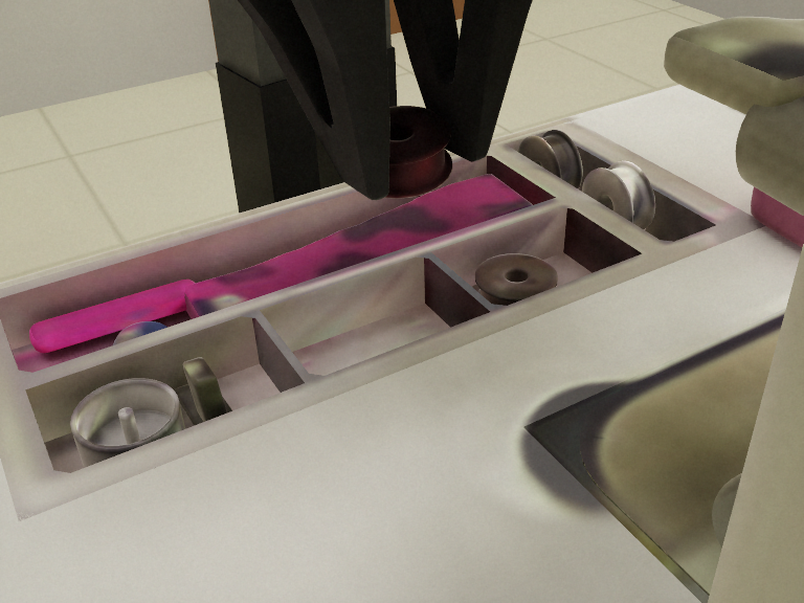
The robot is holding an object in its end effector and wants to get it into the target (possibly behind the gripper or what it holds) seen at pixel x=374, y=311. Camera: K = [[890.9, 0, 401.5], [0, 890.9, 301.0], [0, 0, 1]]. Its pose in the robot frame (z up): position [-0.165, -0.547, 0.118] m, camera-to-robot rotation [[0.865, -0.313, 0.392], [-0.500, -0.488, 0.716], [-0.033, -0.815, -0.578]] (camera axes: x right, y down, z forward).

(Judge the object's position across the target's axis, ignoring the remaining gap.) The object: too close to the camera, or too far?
Too close
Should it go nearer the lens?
No
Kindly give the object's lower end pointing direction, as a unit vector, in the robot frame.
[0.09, 0.08, -0.99]
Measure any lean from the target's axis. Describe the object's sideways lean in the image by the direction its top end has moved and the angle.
Left, 3°
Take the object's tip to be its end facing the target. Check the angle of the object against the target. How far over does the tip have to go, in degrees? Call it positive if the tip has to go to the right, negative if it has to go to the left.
-3°
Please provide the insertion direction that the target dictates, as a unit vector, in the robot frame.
[0.00, 0.00, -1.00]
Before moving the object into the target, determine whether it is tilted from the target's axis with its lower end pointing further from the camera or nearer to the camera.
further
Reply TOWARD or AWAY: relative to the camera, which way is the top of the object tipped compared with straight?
TOWARD
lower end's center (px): (401, 168)
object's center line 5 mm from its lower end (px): (399, 147)
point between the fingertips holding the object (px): (415, 170)
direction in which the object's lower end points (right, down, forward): [0.07, 0.74, 0.67]
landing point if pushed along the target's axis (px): (406, 313)
